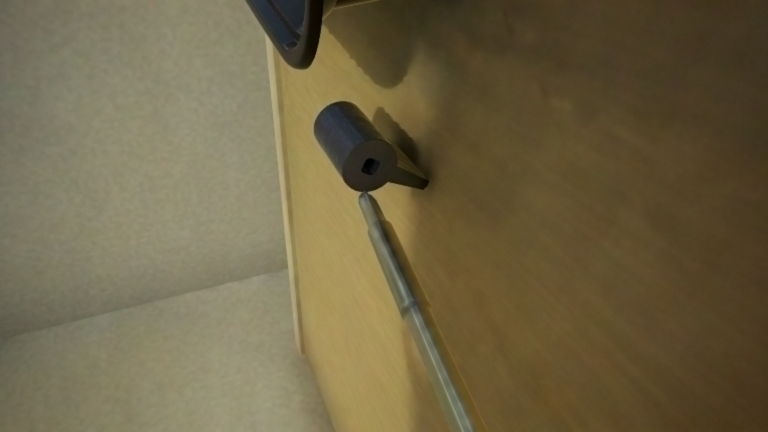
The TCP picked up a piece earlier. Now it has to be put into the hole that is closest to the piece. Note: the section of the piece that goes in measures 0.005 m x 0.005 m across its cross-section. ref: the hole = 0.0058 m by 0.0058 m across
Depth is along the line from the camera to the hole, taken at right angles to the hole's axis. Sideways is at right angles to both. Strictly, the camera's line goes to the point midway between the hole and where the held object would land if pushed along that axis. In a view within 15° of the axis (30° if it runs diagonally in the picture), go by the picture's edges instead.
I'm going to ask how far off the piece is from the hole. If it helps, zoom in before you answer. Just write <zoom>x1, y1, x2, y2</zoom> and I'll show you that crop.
<zoom>320, 130, 430, 240</zoom>
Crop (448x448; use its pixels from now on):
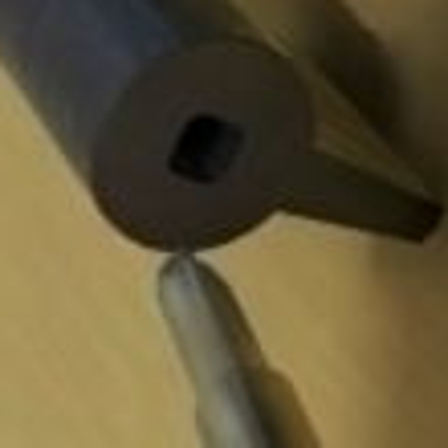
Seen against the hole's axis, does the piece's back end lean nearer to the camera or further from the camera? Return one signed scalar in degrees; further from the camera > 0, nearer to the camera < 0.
-6.2
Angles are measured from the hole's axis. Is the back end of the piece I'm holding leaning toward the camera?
Yes.
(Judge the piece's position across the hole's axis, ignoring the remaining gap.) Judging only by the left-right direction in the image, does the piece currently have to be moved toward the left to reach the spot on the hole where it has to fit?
No
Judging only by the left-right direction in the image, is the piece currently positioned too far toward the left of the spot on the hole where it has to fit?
Yes
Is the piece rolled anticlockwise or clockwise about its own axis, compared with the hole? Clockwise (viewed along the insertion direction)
clockwise
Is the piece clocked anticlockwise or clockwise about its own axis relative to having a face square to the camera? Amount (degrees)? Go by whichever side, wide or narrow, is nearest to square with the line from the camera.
anticlockwise, 25.5 deg
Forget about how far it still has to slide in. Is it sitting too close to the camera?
No
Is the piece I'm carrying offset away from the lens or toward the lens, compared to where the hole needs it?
It's offset away from the lens.
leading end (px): (176, 255)
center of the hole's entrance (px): (206, 149)
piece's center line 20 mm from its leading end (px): (238, 395)
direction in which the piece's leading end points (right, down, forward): [-0.26, -0.54, 0.80]
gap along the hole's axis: 6.7 mm
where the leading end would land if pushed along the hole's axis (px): (147, 213)
